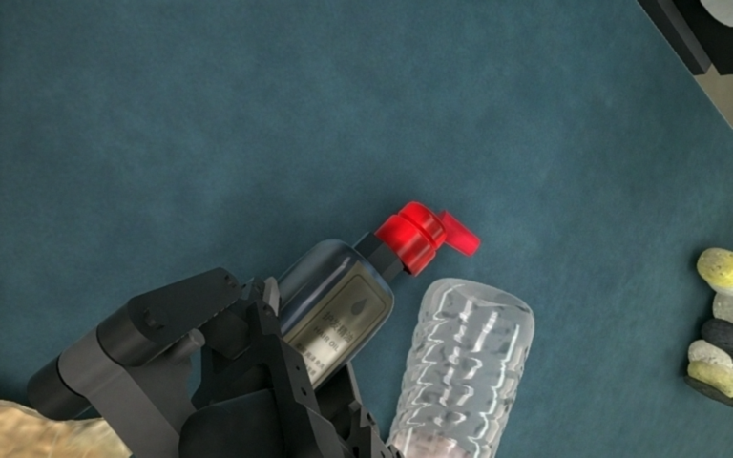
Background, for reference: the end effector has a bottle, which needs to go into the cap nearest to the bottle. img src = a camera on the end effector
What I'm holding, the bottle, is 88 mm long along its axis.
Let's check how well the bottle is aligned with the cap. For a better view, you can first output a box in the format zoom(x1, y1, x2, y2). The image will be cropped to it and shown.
zoom(230, 200, 430, 400)
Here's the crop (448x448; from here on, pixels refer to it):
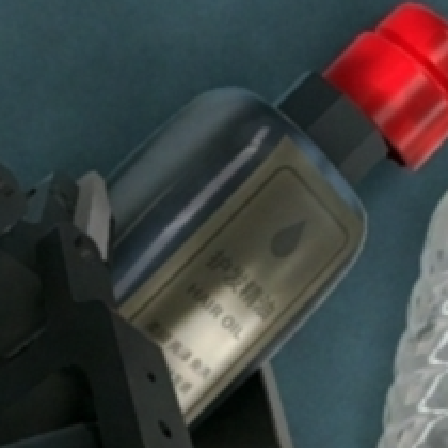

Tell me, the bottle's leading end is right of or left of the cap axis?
left

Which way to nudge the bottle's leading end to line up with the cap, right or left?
right

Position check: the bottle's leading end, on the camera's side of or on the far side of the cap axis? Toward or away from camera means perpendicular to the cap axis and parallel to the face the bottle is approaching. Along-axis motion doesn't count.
camera's side

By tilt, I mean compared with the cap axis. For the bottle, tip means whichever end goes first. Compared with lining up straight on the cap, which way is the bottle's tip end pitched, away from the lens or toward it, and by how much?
Away from the lens, 4°

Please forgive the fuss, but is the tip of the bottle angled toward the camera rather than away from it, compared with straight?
No
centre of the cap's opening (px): (364, 126)
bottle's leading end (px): (345, 110)
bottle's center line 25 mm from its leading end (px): (266, 191)
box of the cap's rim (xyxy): [322, 85, 406, 167]
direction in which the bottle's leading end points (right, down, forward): [0.70, -0.69, 0.20]
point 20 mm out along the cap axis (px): (305, 188)
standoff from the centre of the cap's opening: 2 mm
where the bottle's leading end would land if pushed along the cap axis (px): (351, 104)
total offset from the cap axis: 14 mm
